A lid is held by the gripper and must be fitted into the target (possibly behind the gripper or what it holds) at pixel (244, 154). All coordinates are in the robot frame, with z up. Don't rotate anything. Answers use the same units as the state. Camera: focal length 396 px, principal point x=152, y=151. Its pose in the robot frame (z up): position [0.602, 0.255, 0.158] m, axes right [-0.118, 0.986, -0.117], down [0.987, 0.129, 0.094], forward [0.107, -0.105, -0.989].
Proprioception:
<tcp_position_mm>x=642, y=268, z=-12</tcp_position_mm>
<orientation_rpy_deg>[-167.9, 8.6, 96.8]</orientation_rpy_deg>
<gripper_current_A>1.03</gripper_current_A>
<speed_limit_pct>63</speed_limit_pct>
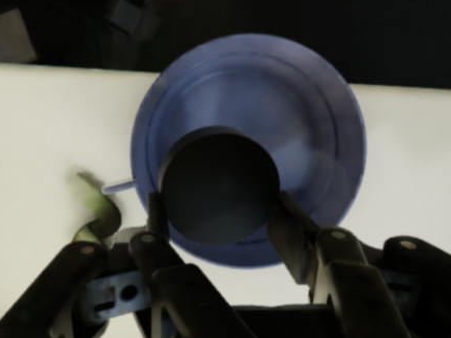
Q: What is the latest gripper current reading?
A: 1.03 A
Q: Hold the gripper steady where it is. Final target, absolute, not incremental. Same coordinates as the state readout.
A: x=642, y=268, z=-12
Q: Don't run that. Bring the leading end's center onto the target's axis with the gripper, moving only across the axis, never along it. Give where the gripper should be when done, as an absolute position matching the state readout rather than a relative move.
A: x=630, y=281, z=-12
